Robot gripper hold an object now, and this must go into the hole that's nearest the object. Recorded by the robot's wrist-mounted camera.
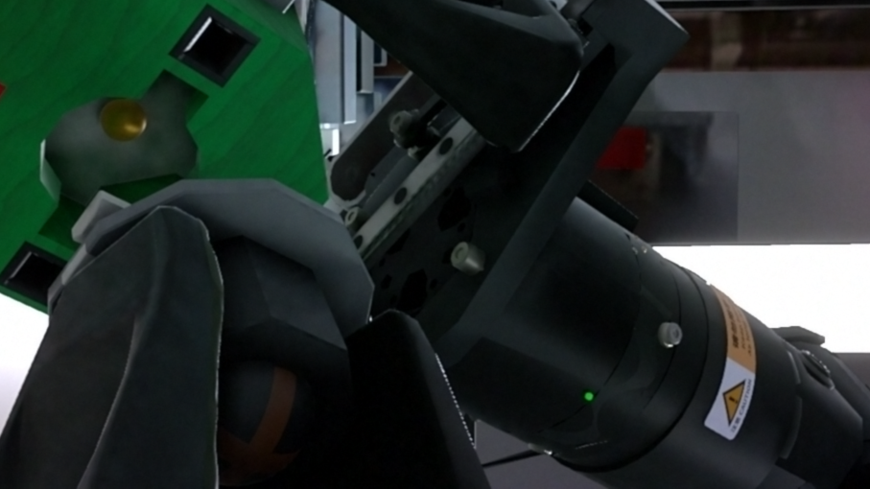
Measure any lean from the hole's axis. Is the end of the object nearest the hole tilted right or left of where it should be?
left

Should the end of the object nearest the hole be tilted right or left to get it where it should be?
right

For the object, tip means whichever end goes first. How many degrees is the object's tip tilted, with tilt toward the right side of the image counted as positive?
-7°

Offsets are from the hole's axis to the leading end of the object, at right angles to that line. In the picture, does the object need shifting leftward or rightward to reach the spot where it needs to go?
It needs shifting leftward.

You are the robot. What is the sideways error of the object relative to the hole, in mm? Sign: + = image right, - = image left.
+10.7 mm

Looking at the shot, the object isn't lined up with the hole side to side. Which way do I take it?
Left

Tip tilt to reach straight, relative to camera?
2° toward the camera.

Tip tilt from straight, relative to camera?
2° away from the camera.

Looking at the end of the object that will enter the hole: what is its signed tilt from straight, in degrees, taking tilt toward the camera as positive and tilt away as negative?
-2°

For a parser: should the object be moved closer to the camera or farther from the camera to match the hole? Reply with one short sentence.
It should be moved farther from the camera.

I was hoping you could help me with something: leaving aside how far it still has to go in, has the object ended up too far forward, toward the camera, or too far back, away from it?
forward
